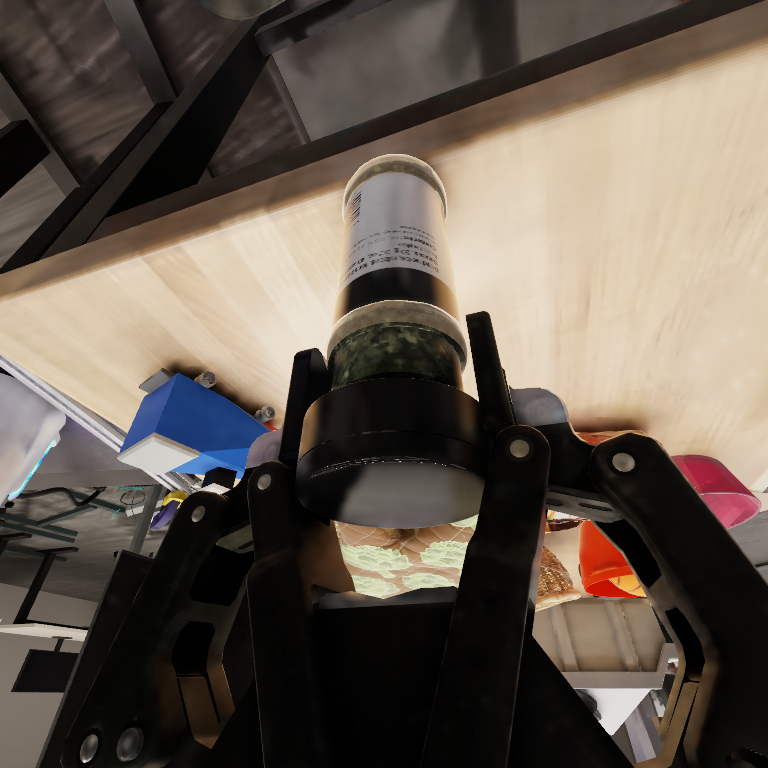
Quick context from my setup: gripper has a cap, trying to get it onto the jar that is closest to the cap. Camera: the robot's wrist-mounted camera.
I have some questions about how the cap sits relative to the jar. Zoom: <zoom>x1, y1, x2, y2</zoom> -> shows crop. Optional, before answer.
<zoom>230, 230, 530, 530</zoom>
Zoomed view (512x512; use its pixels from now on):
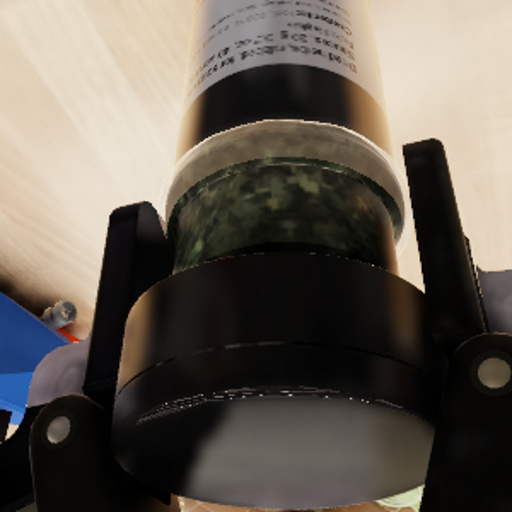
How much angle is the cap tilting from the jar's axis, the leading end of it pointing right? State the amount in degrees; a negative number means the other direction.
0
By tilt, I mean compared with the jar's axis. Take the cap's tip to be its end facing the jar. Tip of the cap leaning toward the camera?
Yes
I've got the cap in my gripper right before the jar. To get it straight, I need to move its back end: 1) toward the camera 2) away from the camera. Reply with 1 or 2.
1
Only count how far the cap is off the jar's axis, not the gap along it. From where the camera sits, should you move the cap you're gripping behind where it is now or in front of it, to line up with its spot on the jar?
Behind
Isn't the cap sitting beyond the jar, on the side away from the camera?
No
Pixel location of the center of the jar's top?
[285, 315]
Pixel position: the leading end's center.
[283, 342]
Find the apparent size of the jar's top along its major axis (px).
232 px
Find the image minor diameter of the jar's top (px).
127 px
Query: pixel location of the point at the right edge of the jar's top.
[403, 313]
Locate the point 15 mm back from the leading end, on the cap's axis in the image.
[283, 432]
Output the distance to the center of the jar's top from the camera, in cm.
12.6 cm
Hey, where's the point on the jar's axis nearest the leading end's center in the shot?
[286, 368]
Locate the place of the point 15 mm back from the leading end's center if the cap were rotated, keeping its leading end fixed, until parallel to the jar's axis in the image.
[284, 430]
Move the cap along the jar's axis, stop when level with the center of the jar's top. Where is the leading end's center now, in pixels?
[282, 287]
